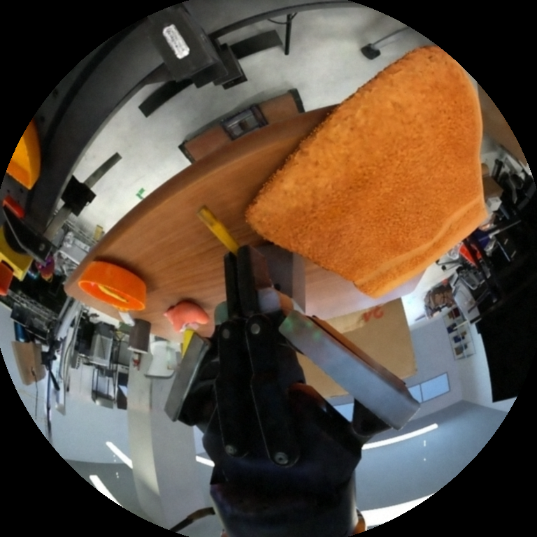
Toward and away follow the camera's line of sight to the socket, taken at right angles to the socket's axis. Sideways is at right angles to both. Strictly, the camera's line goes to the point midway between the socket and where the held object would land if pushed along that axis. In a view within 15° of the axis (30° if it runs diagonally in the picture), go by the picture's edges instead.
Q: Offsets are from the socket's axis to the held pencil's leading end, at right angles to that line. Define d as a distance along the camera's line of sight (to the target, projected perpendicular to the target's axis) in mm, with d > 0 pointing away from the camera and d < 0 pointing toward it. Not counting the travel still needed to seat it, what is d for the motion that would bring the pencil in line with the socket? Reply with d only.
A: 3.0
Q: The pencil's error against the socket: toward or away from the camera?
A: Toward
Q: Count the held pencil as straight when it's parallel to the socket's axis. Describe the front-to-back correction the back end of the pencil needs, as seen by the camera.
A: Leaning toward the camera
